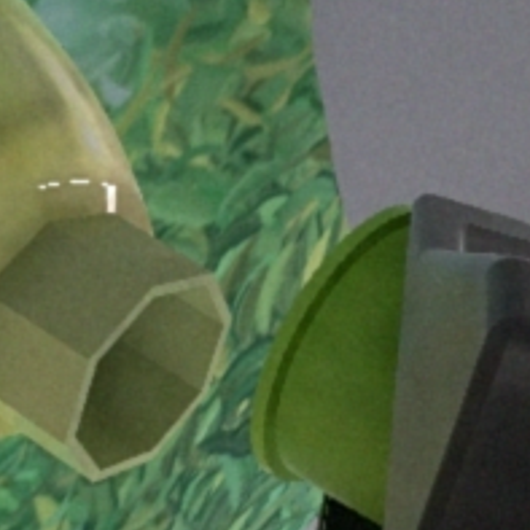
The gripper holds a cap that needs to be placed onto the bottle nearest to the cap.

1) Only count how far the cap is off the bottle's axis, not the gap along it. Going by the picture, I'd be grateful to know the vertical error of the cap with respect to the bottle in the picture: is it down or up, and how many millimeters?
Up, 15 mm
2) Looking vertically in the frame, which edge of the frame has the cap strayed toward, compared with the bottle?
The top edge
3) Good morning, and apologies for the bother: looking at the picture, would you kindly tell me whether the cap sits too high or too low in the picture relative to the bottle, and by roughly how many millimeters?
Too high, by 15 mm
